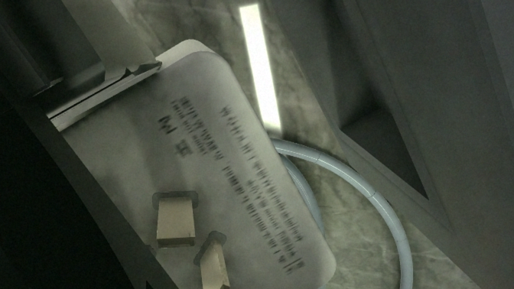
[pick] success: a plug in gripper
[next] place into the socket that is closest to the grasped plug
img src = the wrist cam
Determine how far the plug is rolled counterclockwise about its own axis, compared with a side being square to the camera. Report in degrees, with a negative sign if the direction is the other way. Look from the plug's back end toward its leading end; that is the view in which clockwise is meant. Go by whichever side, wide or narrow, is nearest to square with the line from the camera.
-19
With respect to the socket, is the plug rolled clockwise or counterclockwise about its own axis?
Counterclockwise
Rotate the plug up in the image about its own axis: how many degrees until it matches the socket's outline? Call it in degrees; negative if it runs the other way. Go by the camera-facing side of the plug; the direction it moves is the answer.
-2
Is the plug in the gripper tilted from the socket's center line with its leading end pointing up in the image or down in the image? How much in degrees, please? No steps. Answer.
Down, 1 degree
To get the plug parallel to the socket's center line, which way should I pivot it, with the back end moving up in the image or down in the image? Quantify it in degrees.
Down, 1 degree
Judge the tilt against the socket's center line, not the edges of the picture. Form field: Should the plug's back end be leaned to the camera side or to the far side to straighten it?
The back end should be leaned 2° to the far side.
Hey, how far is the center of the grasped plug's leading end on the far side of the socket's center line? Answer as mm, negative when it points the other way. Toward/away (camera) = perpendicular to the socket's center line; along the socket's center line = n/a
-7
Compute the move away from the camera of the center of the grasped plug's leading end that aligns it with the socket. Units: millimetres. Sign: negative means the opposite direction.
+7
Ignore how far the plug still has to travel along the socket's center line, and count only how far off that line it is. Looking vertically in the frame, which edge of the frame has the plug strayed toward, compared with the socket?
The bottom edge
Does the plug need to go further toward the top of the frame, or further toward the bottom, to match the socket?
Further toward the top
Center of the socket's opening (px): (334, 72)
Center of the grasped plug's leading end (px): (260, 134)
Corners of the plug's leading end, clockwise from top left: (200, 37), (221, 48), (342, 267), (279, 178)
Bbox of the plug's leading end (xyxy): [200, 37, 342, 267]
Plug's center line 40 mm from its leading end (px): (134, 208)
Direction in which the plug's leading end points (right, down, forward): [0.86, -0.50, -0.05]
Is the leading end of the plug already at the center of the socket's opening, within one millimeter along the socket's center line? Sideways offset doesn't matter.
No
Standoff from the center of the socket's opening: 27 mm
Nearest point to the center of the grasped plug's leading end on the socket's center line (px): (252, 122)
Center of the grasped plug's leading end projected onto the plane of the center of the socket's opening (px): (347, 82)
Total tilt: 2 degrees
